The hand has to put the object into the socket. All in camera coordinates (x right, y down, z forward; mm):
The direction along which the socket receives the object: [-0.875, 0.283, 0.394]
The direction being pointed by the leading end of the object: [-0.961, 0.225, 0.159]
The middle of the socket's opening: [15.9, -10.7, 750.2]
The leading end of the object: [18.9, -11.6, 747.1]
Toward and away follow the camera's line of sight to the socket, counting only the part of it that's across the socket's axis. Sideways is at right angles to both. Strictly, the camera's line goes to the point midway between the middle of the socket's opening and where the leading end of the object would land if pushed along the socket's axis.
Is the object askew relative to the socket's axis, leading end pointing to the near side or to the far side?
Near side

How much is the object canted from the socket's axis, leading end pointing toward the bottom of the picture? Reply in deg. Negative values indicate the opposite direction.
-5

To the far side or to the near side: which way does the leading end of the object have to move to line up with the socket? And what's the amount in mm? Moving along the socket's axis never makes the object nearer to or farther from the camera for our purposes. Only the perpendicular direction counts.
Far side, 1.6 mm
